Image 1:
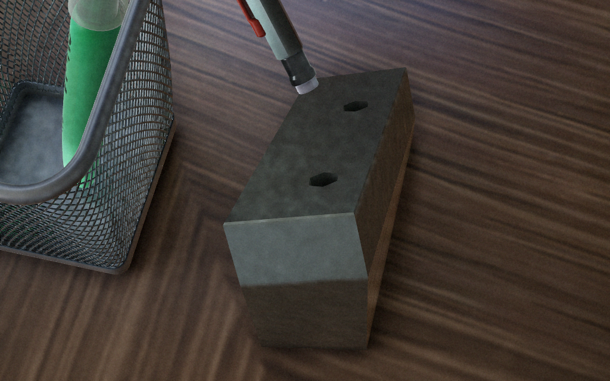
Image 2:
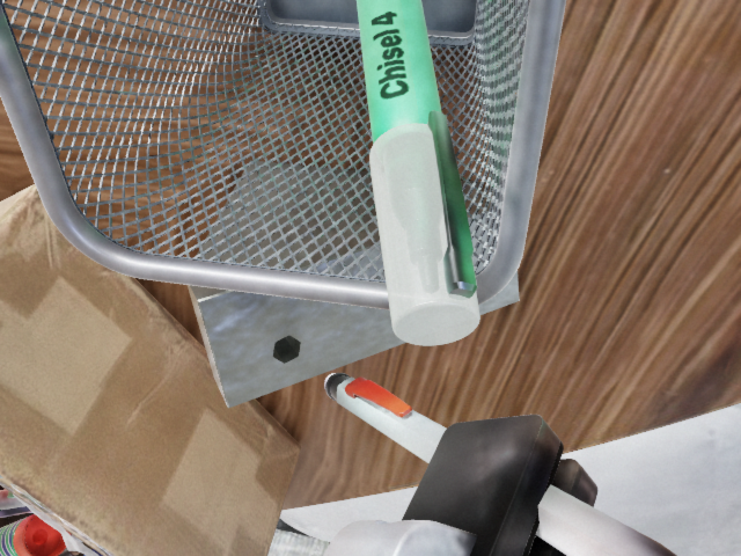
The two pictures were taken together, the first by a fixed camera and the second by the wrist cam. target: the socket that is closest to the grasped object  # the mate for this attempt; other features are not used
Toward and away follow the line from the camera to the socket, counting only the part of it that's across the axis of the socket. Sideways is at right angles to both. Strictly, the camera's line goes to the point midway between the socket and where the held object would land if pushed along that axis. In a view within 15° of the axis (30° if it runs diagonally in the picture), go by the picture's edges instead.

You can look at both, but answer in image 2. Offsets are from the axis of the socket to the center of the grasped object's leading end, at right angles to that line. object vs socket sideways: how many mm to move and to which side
5.2 mm, left
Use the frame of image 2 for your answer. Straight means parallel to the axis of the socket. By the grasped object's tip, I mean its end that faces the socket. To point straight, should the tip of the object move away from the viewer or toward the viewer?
toward
